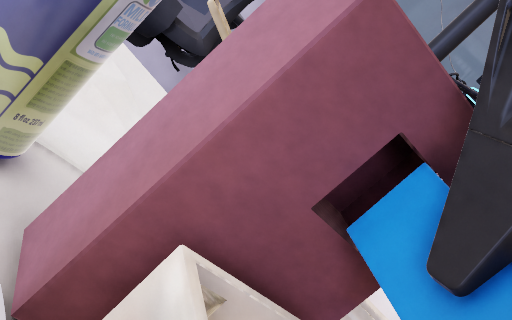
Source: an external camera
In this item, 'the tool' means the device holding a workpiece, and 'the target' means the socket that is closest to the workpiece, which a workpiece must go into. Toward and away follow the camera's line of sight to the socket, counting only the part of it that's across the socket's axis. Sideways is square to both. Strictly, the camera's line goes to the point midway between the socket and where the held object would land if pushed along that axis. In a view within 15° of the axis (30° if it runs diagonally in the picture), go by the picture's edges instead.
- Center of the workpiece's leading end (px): (410, 221)
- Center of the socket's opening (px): (386, 202)
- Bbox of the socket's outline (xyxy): [310, 131, 457, 264]
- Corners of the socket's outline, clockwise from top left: (310, 208), (401, 131), (457, 196), (372, 264)
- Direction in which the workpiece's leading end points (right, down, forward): [-0.23, -0.50, 0.84]
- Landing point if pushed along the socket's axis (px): (398, 205)

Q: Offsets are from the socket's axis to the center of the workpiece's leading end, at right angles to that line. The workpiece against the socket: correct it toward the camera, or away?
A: toward the camera

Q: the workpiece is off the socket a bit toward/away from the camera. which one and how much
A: away, 4.1 mm

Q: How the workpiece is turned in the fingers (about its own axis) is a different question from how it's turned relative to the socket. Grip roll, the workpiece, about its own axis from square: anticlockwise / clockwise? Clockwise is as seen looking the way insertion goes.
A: Anticlockwise
